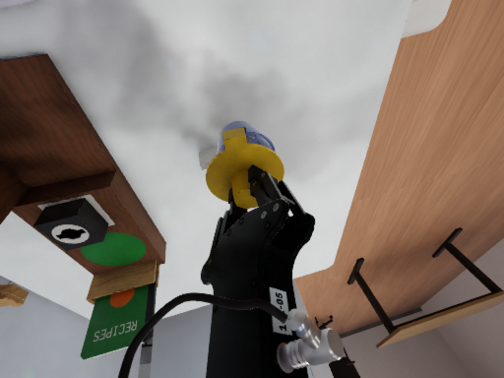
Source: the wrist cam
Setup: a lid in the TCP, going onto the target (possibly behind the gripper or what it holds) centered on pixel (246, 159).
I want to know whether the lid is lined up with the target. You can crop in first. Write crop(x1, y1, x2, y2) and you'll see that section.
crop(130, 60, 330, 260)
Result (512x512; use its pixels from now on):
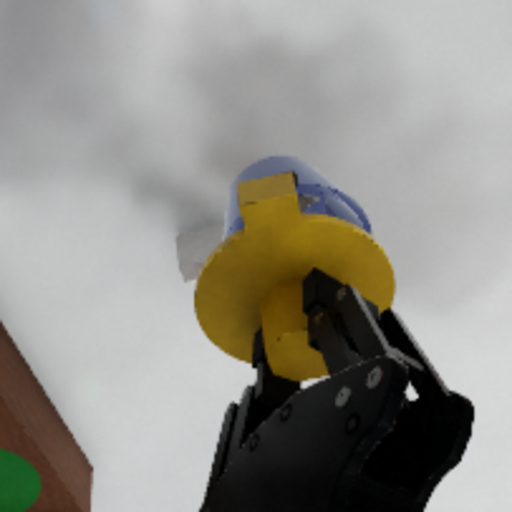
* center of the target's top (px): (299, 256)
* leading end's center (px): (292, 280)
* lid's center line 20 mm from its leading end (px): (299, 319)
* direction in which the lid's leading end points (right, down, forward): [-0.14, -0.72, 0.68]
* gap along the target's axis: 41.1 mm
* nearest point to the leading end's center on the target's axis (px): (323, 314)
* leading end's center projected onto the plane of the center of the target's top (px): (271, 222)
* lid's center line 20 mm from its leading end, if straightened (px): (305, 315)
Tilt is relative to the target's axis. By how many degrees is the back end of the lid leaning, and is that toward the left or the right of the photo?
7°, toward the left.
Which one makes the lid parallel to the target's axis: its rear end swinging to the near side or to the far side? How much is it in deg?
3° to the near side
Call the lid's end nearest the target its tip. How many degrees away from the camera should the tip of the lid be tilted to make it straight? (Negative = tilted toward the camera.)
3°
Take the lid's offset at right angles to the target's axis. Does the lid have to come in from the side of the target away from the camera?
No
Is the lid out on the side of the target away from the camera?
No
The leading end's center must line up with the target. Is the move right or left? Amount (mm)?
6.0 mm right
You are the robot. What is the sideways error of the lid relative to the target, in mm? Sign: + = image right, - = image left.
-6.0 mm
